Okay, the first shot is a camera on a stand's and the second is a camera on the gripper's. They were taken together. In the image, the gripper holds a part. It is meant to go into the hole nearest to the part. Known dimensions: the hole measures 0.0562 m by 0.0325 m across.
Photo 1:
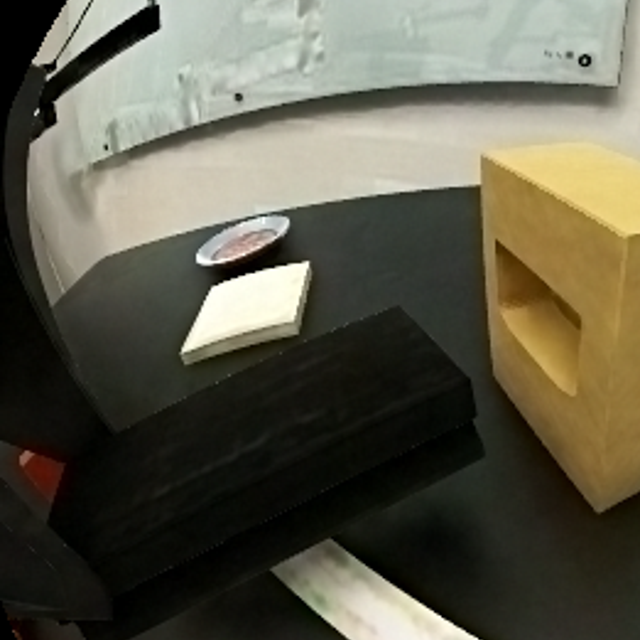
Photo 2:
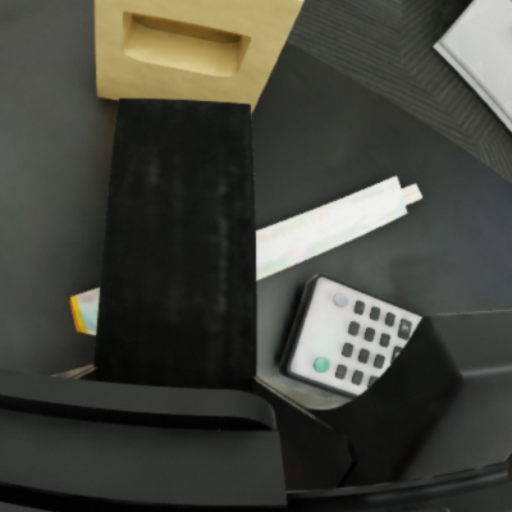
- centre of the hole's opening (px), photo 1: x=531, y=316
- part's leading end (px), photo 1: x=439, y=378
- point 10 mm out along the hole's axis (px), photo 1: x=502, y=324
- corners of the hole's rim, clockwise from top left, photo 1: x=495, y=237, x=581, y=315, x=576, y=408, x=499, y=317
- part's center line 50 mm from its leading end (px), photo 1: x=281, y=449
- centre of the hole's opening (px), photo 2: x=182, y=46
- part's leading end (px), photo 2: x=184, y=118
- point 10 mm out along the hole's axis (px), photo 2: x=179, y=63
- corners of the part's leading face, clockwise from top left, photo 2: x=118, y=96, x=251, y=101, x=242, y=138, x=124, y=134
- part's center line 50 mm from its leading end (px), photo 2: x=179, y=230
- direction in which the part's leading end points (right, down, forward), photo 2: [0.05, -0.90, 0.43]
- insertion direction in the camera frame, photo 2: [0.16, -0.89, 0.42]
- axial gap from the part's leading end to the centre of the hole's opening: 33.7 mm
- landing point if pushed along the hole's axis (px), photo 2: x=194, y=58
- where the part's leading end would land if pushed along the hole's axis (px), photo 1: x=541, y=343
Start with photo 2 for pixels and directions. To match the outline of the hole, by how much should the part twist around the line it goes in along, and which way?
Clockwise, 7°.
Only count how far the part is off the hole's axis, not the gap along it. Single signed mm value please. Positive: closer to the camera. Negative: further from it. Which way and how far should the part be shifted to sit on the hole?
6.6
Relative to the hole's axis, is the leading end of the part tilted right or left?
left
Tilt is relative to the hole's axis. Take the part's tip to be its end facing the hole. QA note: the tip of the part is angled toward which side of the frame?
Left
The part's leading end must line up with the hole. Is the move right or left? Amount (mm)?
left, 6.4 mm
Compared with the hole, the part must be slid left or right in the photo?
Left
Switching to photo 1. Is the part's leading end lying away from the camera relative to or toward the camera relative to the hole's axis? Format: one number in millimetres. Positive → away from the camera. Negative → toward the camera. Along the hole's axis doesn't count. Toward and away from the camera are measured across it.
-1.2
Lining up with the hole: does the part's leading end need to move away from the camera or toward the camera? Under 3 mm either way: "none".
none
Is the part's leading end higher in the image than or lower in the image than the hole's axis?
lower
